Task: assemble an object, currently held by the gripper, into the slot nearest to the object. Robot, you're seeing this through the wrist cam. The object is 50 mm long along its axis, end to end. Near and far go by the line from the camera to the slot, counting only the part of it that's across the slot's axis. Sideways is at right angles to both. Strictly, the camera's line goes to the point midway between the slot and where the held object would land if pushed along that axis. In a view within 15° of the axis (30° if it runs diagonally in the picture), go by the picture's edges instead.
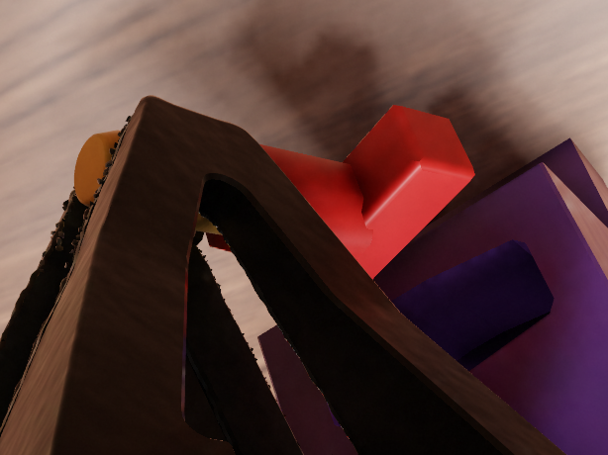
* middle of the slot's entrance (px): [428, 335]
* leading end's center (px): [389, 225]
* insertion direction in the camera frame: [0.54, 0.41, 0.73]
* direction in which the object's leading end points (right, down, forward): [0.80, 0.20, 0.56]
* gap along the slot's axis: 13 mm
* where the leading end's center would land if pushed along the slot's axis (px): [427, 252]
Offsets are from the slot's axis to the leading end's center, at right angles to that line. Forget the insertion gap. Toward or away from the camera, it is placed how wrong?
Too far away from the camera
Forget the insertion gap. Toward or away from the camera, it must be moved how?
Toward the camera
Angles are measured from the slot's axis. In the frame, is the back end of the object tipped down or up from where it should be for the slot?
down
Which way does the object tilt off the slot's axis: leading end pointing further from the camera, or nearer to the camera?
nearer
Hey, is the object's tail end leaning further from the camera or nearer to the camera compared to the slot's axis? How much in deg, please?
further, 12.3°
